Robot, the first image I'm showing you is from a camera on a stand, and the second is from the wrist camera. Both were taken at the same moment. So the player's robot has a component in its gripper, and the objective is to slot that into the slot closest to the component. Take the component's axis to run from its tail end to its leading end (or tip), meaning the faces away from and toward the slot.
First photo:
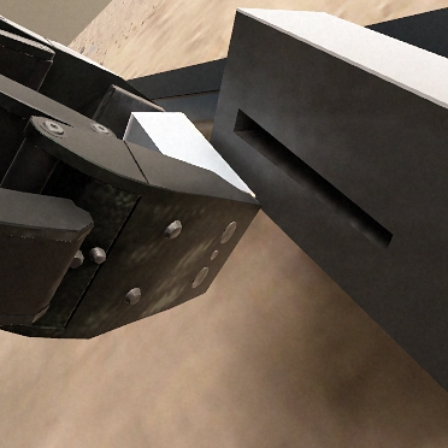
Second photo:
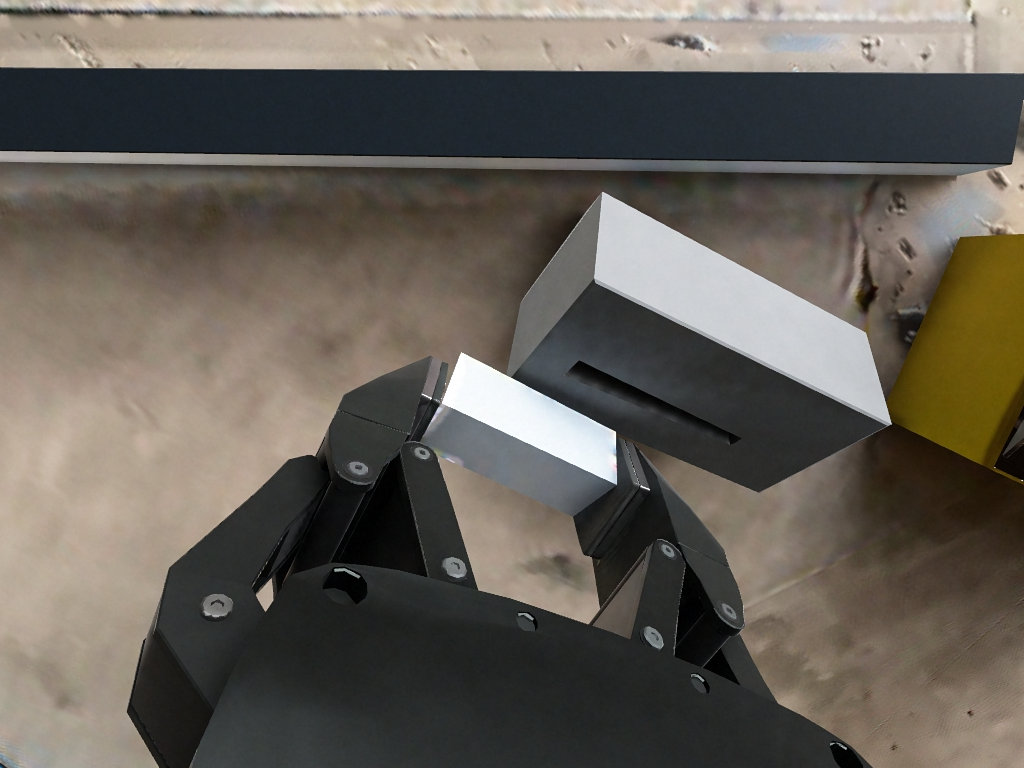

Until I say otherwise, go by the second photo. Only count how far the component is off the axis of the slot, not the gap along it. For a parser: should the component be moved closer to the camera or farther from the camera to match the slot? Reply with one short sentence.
It should be moved farther from the camera.
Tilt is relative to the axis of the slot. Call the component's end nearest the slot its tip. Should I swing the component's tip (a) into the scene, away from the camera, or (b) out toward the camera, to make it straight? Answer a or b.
b
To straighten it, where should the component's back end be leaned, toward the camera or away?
It should be leaned away from the camera.
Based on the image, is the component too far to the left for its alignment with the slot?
Yes
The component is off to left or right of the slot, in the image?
Left
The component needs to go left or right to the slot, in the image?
Right
